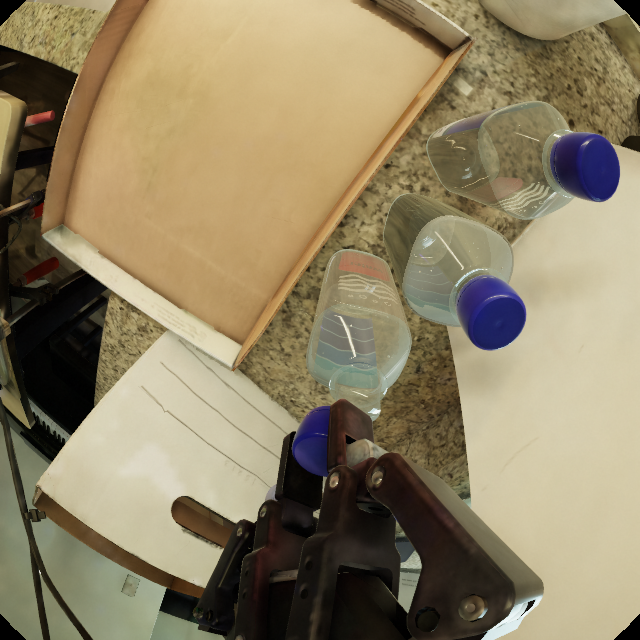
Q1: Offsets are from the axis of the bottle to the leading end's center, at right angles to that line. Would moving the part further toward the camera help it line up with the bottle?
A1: Yes

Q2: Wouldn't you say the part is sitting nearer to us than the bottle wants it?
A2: No

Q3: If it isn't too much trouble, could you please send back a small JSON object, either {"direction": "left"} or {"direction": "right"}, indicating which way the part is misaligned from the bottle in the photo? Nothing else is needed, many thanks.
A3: {"direction": "left"}

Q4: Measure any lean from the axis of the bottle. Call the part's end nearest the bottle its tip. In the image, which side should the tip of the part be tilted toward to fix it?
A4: Left

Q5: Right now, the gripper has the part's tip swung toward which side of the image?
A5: Right

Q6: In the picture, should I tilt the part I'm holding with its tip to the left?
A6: Yes

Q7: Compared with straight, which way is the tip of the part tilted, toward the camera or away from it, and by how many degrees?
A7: Away from the camera, 10°

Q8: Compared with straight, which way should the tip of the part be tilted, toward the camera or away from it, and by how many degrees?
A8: Toward the camera, 10°
